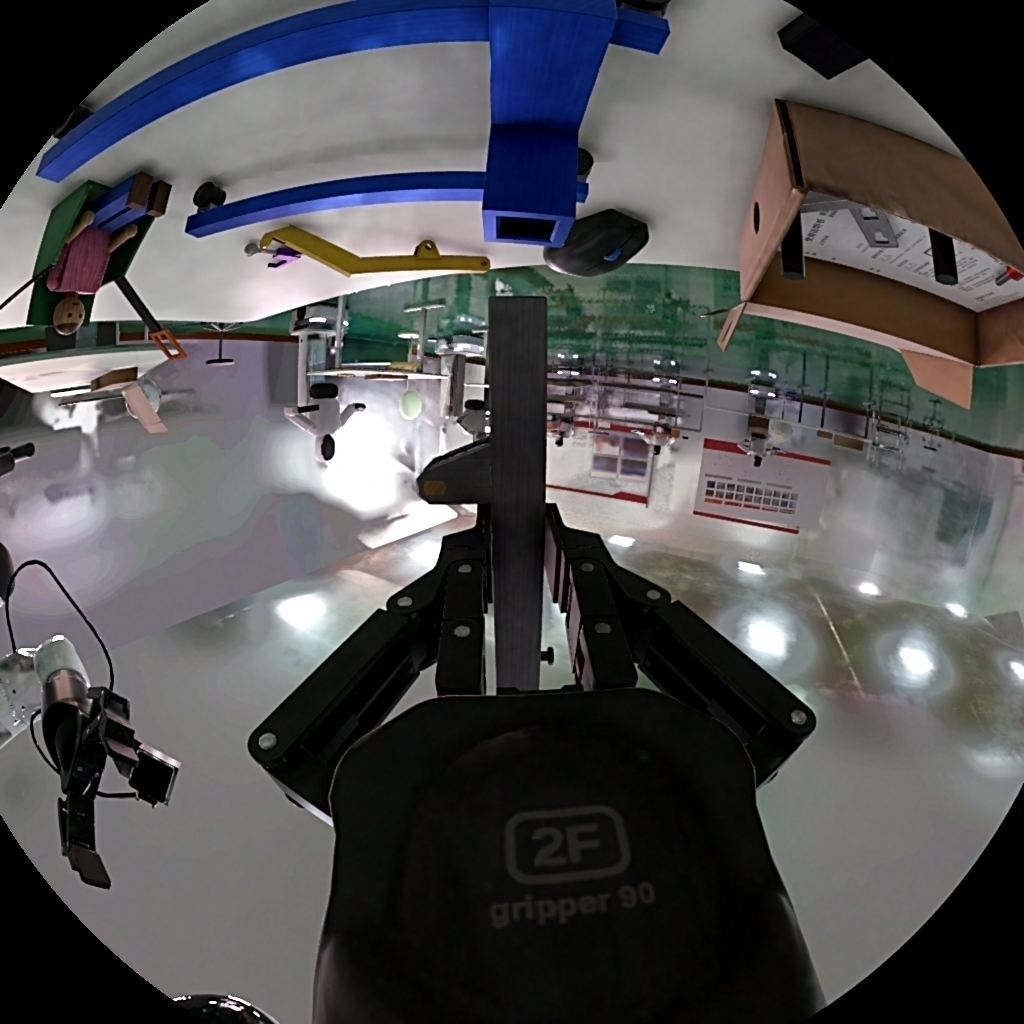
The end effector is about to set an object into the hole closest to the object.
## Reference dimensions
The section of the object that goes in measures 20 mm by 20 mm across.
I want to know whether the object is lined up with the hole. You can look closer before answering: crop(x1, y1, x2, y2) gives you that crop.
crop(290, 100, 700, 510)
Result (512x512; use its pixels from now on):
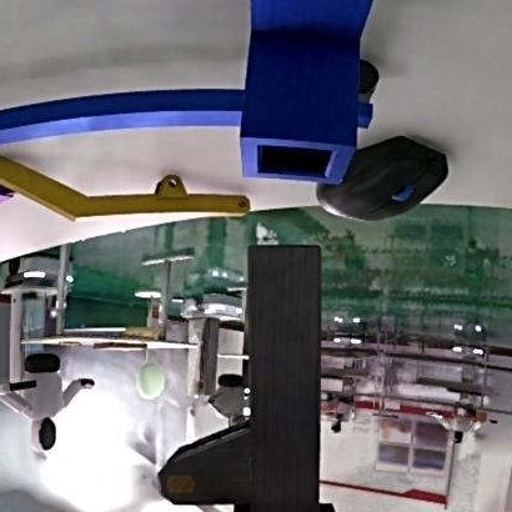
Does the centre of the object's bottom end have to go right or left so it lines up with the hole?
right
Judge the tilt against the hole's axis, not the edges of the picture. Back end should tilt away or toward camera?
toward
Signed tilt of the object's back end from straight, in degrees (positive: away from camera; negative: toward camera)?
+3°
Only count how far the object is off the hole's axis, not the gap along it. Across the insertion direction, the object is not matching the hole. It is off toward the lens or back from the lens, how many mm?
Toward the lens, 1.9 mm.
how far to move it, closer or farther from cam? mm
farther, 1.9 mm
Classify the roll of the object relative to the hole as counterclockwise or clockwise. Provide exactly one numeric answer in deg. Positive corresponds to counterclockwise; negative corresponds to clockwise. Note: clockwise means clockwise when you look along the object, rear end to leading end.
0
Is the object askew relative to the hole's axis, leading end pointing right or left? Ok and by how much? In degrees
left, 4°
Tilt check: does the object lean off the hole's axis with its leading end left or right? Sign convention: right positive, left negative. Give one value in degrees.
-4
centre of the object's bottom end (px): (282, 250)
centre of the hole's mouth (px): (294, 162)
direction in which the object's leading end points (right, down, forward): [0.00, -0.95, -0.33]
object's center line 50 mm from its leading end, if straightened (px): (271, 418)
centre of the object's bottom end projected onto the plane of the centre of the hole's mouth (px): (289, 159)
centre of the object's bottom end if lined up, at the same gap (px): (288, 252)
